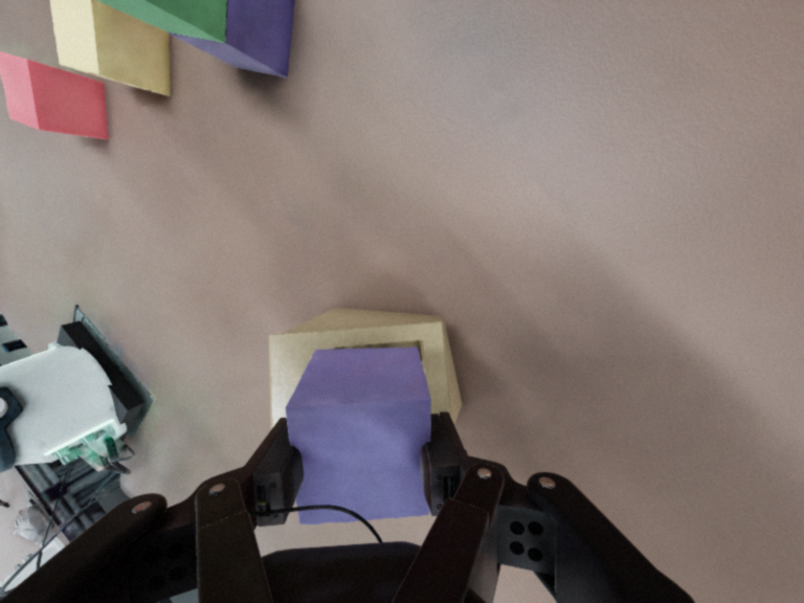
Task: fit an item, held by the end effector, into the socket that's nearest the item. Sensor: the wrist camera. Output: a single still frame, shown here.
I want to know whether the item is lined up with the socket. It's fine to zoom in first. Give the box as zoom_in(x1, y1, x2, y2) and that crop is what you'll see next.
zoom_in(230, 280, 470, 520)
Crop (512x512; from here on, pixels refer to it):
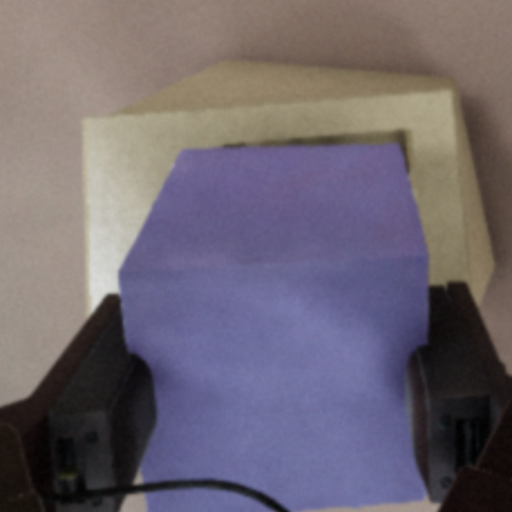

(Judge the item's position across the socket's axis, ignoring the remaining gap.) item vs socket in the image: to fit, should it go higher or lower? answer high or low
low

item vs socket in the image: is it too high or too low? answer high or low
high

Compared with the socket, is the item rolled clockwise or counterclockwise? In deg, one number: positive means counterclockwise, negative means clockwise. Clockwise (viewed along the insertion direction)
-3

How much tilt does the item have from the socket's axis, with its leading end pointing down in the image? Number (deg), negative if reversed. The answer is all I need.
-23

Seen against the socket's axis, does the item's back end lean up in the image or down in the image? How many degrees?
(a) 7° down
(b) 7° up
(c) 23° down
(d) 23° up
c
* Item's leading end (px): [294, 237]
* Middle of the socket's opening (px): [322, 232]
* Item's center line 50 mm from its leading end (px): [284, 362]
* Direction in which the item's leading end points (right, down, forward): [-0.06, -0.25, 0.97]
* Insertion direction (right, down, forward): [-0.09, 0.14, 0.99]
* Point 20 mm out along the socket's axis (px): [323, 241]

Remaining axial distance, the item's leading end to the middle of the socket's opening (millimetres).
Unclear when looking along the axis: roughly 12 to 35 mm. A side view would settle it.
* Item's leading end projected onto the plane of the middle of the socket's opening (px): [296, 226]
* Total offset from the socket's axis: 8.5 mm
